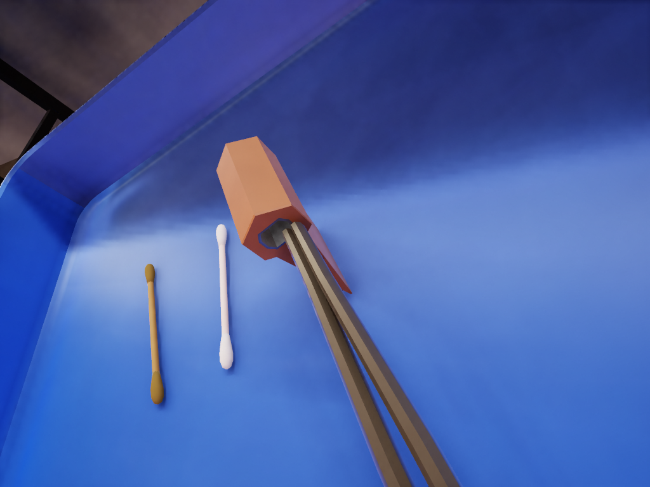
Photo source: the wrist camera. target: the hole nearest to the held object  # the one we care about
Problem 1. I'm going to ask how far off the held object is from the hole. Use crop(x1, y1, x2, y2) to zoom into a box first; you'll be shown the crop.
crop(200, 180, 360, 340)
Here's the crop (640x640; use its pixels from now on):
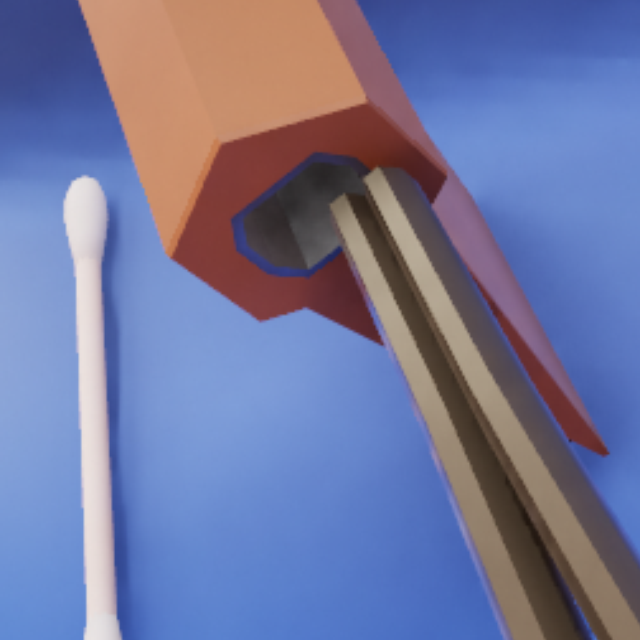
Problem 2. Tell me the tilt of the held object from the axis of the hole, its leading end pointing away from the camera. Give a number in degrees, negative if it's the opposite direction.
-2
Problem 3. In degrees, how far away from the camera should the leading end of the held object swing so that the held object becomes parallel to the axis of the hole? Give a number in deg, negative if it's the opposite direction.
2
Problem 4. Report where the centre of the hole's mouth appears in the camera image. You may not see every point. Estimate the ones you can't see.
(311, 217)
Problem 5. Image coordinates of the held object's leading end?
(374, 202)
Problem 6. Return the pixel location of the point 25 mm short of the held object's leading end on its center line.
(524, 503)
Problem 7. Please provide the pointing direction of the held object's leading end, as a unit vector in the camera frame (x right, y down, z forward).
[-0.38, -0.68, 0.63]
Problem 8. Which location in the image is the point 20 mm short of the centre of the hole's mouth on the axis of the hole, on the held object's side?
(411, 444)
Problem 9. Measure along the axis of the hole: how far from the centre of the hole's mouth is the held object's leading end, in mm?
1.0 mm
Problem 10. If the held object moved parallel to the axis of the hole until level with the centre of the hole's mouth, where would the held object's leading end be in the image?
(370, 193)
